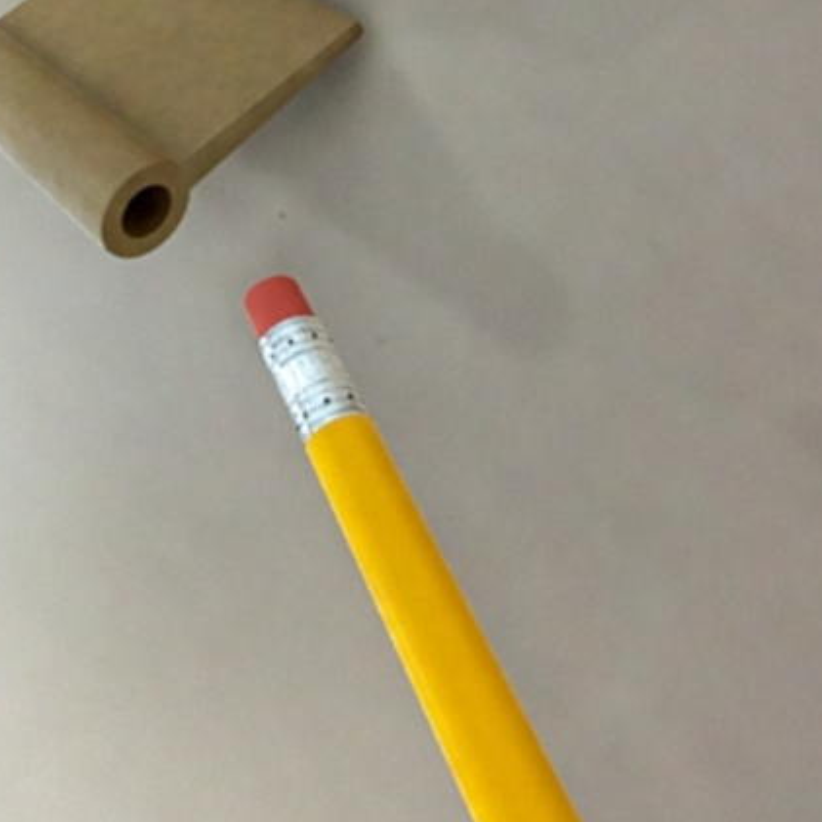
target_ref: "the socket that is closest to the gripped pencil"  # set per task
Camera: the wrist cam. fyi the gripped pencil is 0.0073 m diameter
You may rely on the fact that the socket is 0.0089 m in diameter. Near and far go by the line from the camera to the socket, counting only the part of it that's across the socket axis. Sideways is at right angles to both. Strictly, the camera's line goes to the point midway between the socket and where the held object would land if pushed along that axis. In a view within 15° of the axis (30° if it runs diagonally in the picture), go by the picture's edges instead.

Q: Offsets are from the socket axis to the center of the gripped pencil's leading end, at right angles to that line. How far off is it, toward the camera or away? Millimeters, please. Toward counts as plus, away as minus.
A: +8.7 mm
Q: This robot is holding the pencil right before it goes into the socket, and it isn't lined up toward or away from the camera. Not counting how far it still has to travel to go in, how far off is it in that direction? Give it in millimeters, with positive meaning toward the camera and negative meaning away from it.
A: +8.7 mm
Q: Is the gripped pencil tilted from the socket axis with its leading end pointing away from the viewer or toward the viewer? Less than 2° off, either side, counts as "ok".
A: away
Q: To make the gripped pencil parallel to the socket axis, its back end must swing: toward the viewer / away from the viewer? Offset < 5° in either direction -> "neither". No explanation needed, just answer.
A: neither
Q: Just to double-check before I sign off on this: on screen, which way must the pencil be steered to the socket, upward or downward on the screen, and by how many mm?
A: Downward, 2.2 mm
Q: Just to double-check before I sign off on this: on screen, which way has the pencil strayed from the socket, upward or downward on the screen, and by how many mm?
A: Upward, 2.2 mm
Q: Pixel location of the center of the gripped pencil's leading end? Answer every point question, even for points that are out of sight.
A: (269, 291)
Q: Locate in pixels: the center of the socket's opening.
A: (146, 211)
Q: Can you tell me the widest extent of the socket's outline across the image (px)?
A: 62 px
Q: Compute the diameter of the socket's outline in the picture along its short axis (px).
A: 40 px
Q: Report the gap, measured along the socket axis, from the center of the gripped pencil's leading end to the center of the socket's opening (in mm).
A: 28.7 mm
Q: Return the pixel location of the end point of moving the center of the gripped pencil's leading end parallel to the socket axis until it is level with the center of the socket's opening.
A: (125, 173)
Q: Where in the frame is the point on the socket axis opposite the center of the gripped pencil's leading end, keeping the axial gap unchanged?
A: (287, 330)
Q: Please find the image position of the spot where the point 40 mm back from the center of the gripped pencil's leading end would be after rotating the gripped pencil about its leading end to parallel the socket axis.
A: (593, 557)
